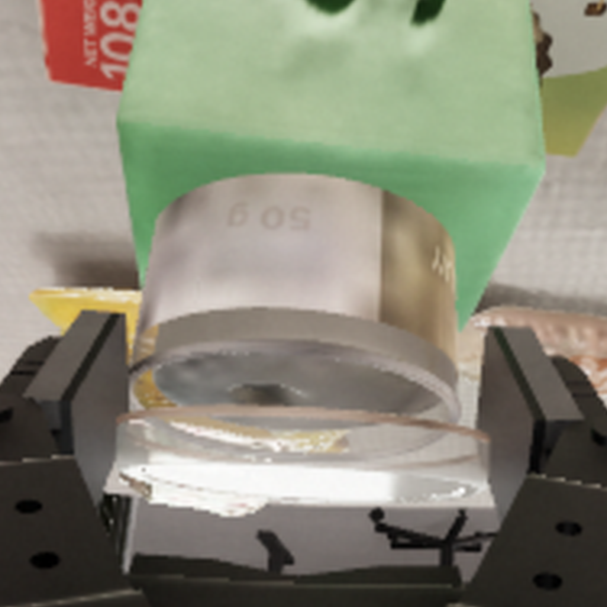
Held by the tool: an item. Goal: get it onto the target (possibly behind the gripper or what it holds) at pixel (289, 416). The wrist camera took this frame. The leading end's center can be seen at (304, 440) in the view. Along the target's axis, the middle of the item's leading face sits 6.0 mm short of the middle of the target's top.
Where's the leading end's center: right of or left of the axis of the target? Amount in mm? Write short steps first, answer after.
Leading end at (304, 440), target at (289, 416)
Gap along the axis ≈ 6.0 mm
Pushed straight on, it lands at (306, 406)
Its miss has a component of 16.1 px right
Scale that way ≈ 5.88 px/mm
Offset = 16.1 / 5.88 = 2.7 mm
Final answer: Right, 2.7 mm
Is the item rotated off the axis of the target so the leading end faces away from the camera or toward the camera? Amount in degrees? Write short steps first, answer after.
If it were straight, the item would be seen about 73° from end-on
It's seen about 82° from end-on
Its back end leans 82 - 73 = 9° away from the camera, so its leading end points toward the camera
Final answer: Toward, 9°
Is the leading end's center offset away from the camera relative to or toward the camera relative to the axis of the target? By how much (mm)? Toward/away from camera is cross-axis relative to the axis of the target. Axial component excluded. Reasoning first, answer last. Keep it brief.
Leading end at (304, 440), target at (289, 416)
Gap along the axis ≈ 6.0 mm
Pushed straight on, it lands at (306, 406)
Its miss has a component of 10.8 px toward the camera
Scale that way ≈ 1.9 px/mm
Offset = 10.8 / 1.9 = 5.7 mm
Final answer: Toward, 5.7 mm
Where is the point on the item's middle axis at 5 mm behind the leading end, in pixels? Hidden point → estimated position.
(302, 470)
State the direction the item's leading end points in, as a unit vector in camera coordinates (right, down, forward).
[0.06, -0.89, 0.45]
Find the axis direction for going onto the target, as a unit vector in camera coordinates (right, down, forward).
[0.07, -0.81, 0.58]
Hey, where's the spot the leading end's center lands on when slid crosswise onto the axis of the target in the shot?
(287, 449)
